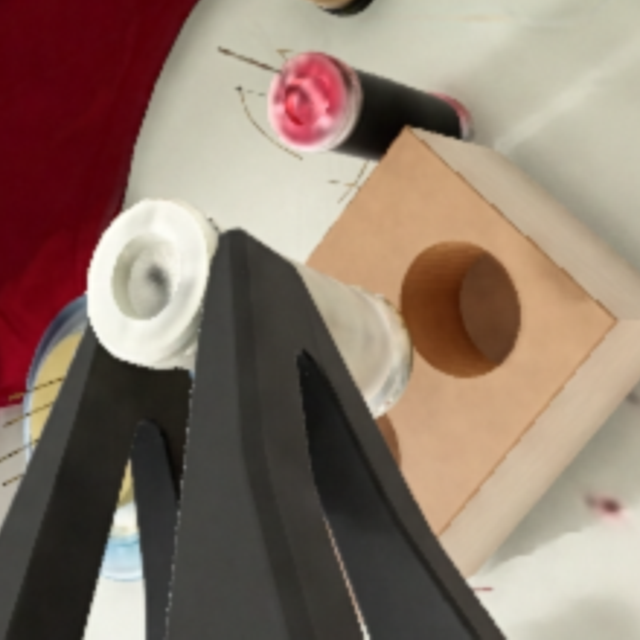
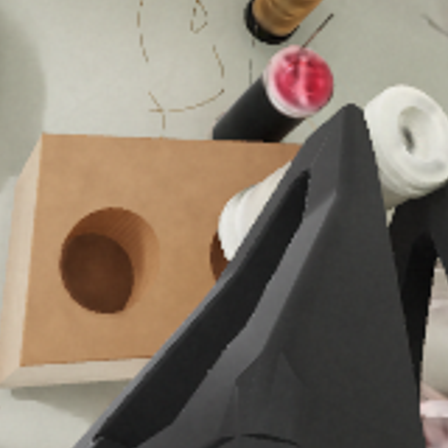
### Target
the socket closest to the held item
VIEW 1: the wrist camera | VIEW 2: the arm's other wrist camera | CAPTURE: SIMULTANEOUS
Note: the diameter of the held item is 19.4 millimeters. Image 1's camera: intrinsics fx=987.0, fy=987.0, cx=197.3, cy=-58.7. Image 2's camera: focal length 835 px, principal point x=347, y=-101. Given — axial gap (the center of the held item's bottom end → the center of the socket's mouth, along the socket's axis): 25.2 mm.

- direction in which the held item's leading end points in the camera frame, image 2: [-0.58, 0.56, 0.59]
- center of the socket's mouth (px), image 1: x=457, y=307
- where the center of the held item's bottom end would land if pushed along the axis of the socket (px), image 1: x=430, y=348
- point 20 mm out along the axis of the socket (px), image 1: x=404, y=308
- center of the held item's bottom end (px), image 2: x=256, y=235
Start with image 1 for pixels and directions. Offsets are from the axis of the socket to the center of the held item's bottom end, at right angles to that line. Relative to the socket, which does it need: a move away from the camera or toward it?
toward
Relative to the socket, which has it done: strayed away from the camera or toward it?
away
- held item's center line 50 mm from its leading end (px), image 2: x=395, y=148
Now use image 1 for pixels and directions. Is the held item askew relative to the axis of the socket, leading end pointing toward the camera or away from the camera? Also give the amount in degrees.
away, 5°
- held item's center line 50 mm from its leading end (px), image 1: x=178, y=287
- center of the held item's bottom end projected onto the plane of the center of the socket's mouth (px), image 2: x=219, y=260
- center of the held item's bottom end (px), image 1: x=358, y=354
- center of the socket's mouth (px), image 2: x=254, y=256
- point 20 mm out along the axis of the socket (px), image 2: x=285, y=237
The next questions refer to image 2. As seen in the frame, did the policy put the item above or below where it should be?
Below
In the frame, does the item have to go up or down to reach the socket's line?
It has to go up in the frame.
